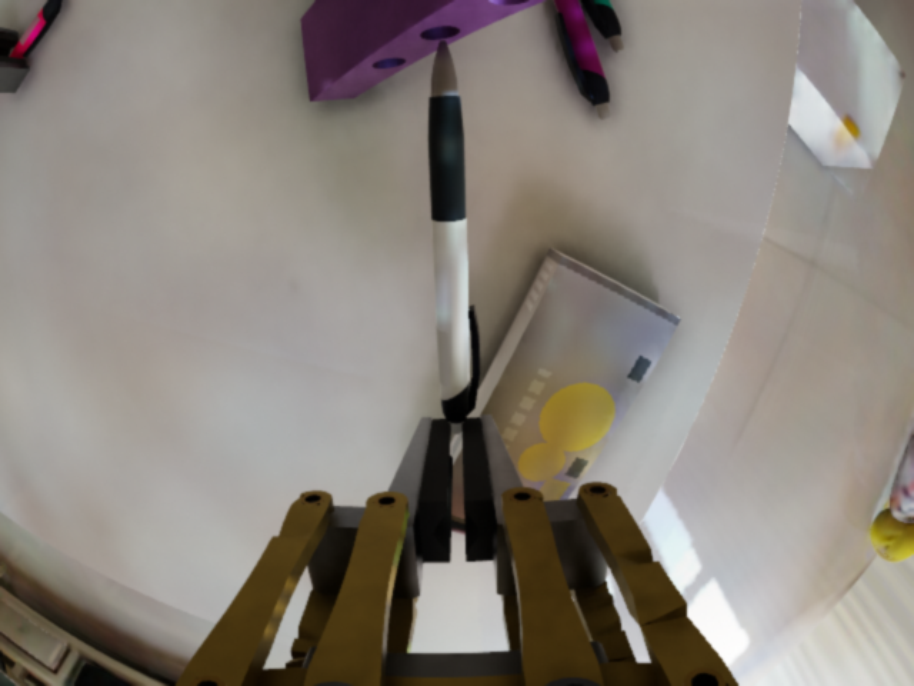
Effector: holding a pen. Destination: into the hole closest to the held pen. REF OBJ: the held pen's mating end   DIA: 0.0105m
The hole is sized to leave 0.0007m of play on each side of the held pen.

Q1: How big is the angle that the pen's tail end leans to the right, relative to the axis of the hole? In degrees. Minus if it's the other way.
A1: -6

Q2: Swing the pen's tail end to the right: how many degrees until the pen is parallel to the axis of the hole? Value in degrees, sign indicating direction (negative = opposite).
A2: 6

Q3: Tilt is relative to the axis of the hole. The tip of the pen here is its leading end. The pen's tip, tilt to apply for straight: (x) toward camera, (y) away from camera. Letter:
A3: y

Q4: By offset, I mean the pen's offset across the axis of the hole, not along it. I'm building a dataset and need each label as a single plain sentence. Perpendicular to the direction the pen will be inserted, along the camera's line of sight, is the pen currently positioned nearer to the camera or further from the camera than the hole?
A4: It is positioned nearer to the camera.

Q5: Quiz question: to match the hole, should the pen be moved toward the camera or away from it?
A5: Away from it

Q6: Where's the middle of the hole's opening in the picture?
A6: (440, 33)

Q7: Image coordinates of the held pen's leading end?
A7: (442, 40)

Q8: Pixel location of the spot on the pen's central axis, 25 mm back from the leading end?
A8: (445, 121)

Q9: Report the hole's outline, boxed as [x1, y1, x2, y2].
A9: [420, 26, 460, 39]

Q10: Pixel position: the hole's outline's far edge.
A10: (441, 39)

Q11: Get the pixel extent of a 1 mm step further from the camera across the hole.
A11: 1.1

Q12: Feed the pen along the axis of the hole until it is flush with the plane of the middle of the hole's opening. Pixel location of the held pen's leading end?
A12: (441, 29)
